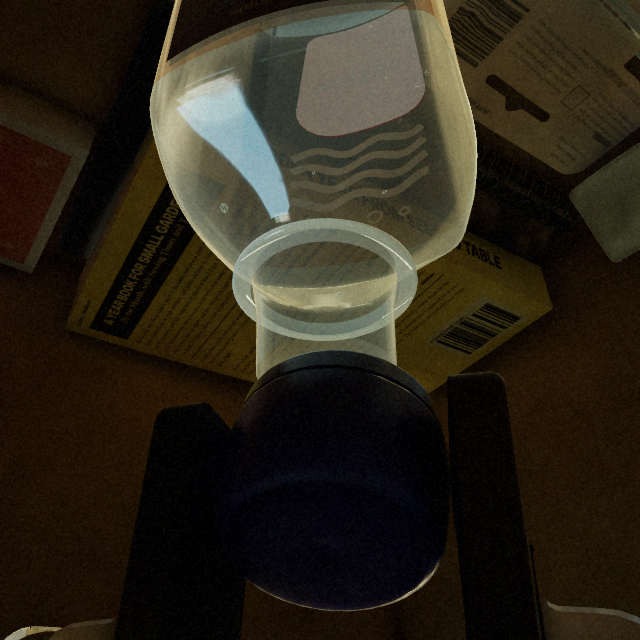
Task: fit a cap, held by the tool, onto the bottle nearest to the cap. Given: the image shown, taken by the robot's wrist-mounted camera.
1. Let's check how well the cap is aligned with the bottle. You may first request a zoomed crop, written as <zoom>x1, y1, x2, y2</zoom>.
<zoom>160, 280, 520, 640</zoom>
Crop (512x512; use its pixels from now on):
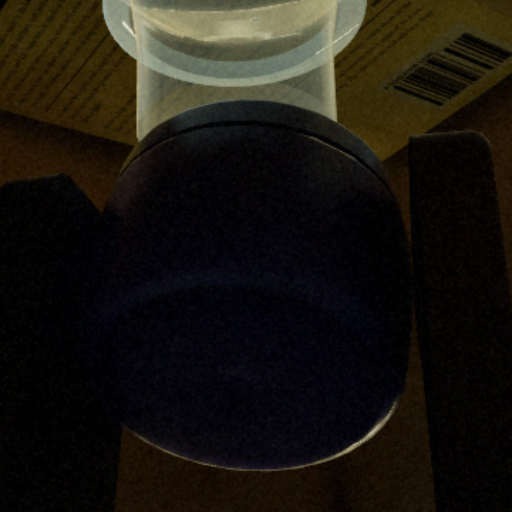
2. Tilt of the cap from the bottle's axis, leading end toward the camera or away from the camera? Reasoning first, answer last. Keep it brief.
If it were straight, the cap would be seen about 64° from end-on
It's seen about 44° from end-on
Its tail end leans 64 - 44 = 20° toward the camera, so its leading end points away from the camera
So: away
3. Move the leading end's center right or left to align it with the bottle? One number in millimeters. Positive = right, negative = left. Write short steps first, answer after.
Leading end at (256, 207), bottle at (237, 136)
Gap along the axis ≈ 9.3 mm
Pushed straight on, it lands at (254, 133)
Its miss has a component of 17.3 px right
Scale that way ≈ 8.77 px/mm
Offset = 17.3 / 8.77 = 2.0 mm
So: -2.0
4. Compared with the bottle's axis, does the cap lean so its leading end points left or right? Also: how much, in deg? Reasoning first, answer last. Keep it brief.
Leading end at (256, 207)
20 mm back along its center line: (239, 365)
If it were straight, that would be at (262, 401)
The difference has a component of 22.6 px left
At about 10.98 px/mm, that's 22.6 / 10.98 = 2.1 mm
Its tail end leans asin(2.1 / 20) = 6° that way, so its leading end points right
So: right, 6 deg
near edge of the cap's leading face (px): (260, 94)
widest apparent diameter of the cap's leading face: 281 px
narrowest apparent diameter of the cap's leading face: 206 px
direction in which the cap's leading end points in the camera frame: [0.10, -0.55, 0.83]
